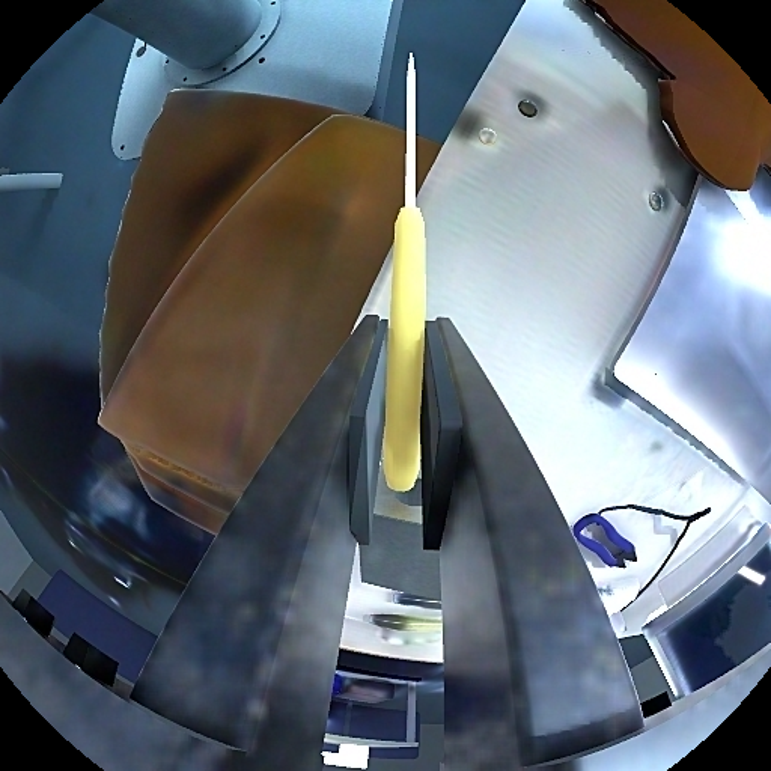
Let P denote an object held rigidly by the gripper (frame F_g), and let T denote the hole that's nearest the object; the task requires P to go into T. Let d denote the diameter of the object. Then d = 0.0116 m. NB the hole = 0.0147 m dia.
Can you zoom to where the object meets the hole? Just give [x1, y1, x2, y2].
[260, 340, 460, 540]
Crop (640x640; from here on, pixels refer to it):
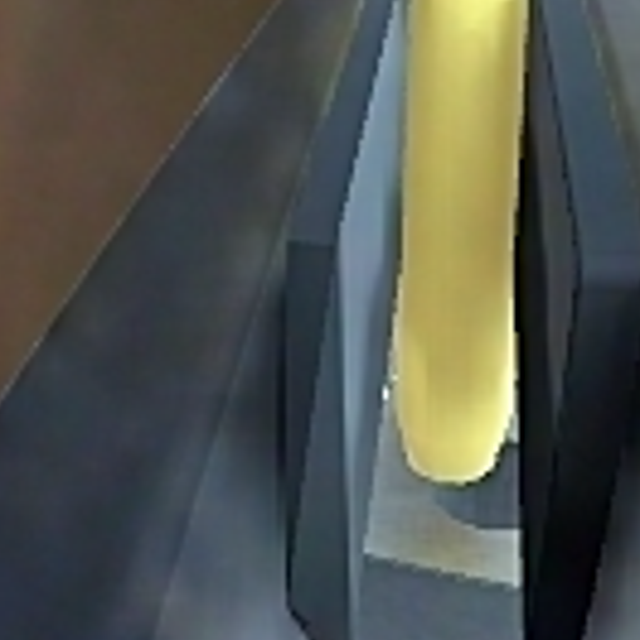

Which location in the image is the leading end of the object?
(450, 468)

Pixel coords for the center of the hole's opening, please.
(497, 482)

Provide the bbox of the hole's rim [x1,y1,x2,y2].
[428, 439, 565, 530]

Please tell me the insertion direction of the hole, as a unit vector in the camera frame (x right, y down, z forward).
[-0.02, 0.90, 0.43]

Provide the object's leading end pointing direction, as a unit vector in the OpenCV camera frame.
[-0.01, 0.92, 0.40]

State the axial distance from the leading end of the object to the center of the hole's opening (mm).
3.2 mm

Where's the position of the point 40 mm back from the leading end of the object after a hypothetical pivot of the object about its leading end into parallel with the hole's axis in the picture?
(471, 115)

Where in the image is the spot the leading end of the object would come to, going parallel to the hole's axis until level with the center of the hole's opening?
(449, 490)

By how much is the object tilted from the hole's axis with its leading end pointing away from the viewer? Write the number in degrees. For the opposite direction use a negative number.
-2

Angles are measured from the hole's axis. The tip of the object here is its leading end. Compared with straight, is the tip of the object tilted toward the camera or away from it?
The tip is tilted 2° toward the camera.

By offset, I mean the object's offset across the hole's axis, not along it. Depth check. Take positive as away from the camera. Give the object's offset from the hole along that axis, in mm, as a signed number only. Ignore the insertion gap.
-1.8

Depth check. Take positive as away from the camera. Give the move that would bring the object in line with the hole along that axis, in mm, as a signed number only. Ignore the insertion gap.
+1.8

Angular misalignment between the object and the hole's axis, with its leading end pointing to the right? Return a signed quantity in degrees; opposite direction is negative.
+1

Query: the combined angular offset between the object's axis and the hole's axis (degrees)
2 deg
